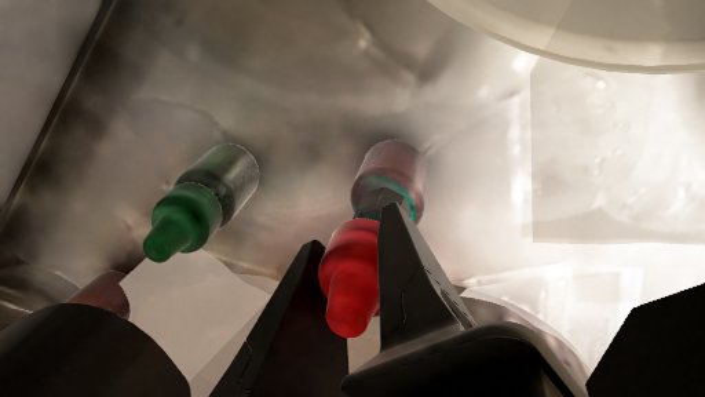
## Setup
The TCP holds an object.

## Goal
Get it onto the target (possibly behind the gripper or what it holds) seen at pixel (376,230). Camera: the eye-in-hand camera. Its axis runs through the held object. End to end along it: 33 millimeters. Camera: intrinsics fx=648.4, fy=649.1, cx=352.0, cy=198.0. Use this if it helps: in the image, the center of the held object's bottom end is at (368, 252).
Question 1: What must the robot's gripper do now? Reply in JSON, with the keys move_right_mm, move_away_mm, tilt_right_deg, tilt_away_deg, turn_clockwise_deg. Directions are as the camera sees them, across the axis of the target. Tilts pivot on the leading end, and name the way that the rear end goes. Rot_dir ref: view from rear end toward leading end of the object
{"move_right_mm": -0.1, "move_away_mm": 2.0, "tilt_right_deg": 0, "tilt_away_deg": -1, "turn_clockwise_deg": 0}
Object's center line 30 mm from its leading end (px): (344, 315)
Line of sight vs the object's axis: 30°
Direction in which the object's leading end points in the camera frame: [0.21, -0.39, 0.90]
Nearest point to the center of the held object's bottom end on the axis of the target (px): (365, 258)
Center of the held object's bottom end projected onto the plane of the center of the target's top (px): (379, 225)
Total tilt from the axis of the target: 1°
